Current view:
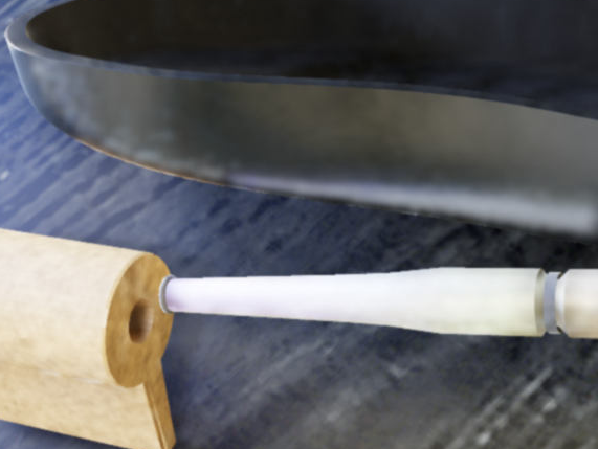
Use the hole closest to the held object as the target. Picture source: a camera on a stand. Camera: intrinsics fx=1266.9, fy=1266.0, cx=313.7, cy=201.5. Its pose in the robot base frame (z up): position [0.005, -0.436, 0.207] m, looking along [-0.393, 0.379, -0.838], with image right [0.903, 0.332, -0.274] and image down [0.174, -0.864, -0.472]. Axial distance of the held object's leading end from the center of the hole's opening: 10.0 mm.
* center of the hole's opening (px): (141,321)
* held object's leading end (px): (167,294)
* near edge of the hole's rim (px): (129,319)
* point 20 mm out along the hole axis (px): (248,340)
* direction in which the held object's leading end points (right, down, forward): [-0.93, 0.01, 0.37]
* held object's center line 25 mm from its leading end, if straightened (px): (314,320)
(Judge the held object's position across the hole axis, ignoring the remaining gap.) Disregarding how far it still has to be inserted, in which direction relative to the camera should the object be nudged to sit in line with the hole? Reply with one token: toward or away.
away
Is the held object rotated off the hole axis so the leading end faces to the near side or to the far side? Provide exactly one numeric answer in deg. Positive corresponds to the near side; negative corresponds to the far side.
-1
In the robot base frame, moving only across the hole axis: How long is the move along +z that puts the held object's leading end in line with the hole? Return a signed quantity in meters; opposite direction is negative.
-0.0124
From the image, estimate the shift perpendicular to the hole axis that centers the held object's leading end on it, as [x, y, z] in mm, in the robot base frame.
[0.1, -0.9, -12.4]
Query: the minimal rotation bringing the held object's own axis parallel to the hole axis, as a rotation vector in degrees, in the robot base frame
[0, 4, -7]
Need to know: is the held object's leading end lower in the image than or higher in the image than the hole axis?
higher
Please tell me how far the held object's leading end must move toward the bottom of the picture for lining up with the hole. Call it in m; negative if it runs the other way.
0.0049
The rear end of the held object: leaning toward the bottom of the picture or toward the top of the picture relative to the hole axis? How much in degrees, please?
7° up
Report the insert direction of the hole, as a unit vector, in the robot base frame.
[-1.00, -0.06, 0.00]
